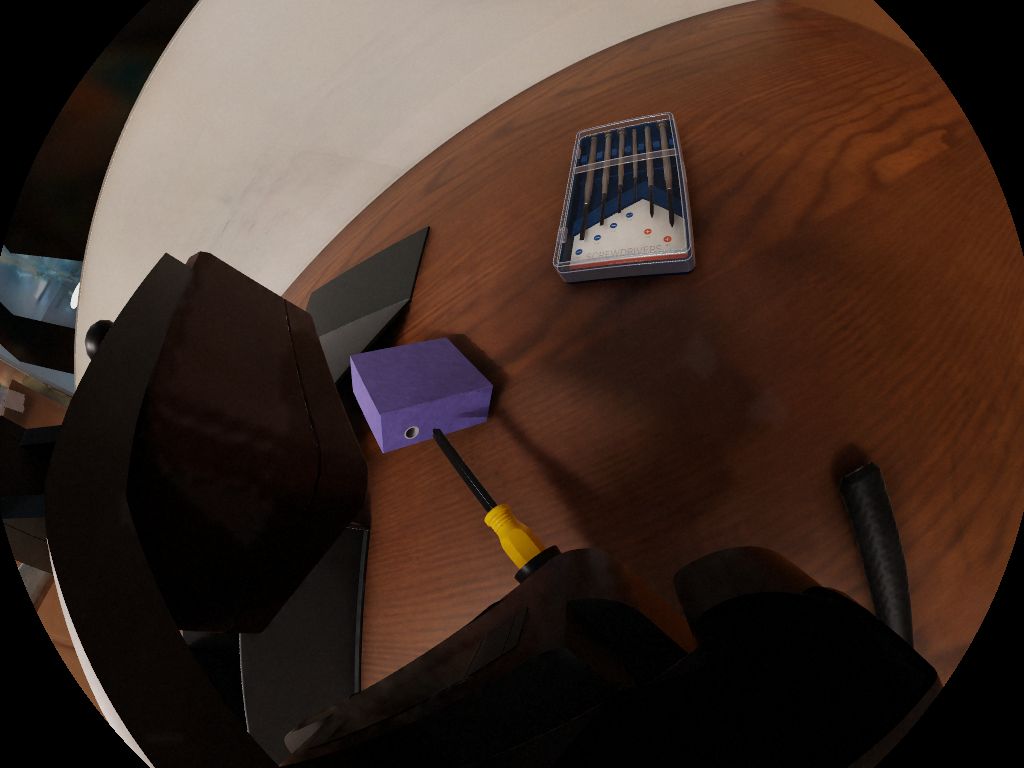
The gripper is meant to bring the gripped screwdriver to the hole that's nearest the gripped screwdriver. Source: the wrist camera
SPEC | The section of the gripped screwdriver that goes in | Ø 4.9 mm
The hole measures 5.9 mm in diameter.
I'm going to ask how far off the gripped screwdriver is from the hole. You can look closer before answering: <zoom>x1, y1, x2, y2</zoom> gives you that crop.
<zoom>360, 360, 490, 490</zoom>
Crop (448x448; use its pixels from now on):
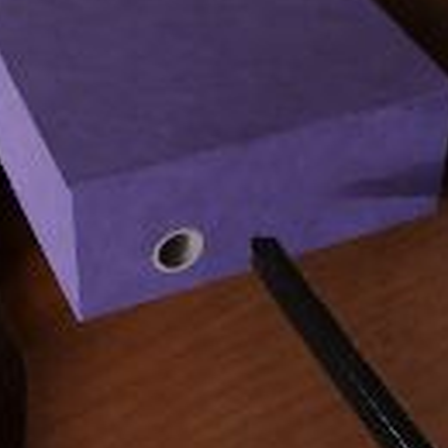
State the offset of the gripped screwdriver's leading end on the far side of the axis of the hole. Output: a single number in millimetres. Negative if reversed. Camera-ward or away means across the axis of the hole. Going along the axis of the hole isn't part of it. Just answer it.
-3.8
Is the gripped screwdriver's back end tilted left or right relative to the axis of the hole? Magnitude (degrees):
Right, 1°
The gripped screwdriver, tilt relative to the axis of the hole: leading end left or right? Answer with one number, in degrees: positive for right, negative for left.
-1
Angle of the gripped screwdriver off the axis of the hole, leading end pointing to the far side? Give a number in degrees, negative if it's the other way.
-2
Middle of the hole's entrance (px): (178, 250)
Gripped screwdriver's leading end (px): (254, 239)
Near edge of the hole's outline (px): (169, 238)
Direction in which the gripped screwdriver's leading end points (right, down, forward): [-0.59, -0.57, 0.58]
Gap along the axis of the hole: 8.7 mm
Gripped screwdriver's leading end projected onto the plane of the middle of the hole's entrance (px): (225, 196)
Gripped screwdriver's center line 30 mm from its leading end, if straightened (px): (375, 409)
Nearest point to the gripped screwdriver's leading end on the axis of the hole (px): (206, 294)
